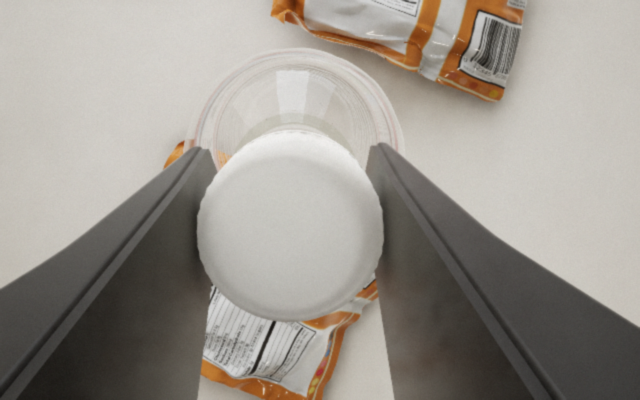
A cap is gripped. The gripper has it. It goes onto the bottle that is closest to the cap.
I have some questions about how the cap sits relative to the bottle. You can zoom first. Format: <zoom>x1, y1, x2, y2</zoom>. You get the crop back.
<zoom>100, 60, 400, 360</zoom>
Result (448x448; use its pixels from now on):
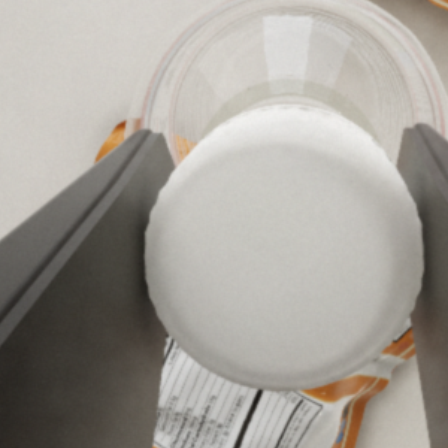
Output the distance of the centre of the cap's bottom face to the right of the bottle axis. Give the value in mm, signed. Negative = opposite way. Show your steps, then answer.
Leading end at [288, 227], bottle at [289, 176]
Gap along the axis ≈ 26.7 mm
Pushed straight on, it lands at [290, 187]
Its miss has a component of 0.2 px right
Scale that way ≈ 6.53 px/mm
Offset = 0.2 / 6.53 = 0.0 mm
Answer: 0.0
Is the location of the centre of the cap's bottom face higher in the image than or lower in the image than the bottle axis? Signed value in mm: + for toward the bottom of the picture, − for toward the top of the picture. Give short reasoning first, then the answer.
Leading end at [288, 227], bottle at [289, 176]
Gap along the axis ≈ 26.7 mm
Pushed straight on, it lands at [290, 187]
Its miss has a component of 10.7 px toward the bottom of the picture
Scale that way ≈ 6.44 px/mm
Offset = 10.7 / 6.44 = 1.7 mm
Answer: 1.7
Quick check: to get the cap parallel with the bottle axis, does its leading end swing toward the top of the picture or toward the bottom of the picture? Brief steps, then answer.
Leading end at [288, 227]
10 mm back along its center line: [286, 251]
If it were straight, that would be at [287, 249]
The difference has a component of 2.6 px toward the bottom of the picture
At about 9.34 px/mm, that's 2.6 / 9.34 = 0.3 mm
Its rear end leans asin(0.3 / 10) = 2° that way, so its leading end points toward the top of the picture
Answer: Down
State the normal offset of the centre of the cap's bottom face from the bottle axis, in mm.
1.7 mm
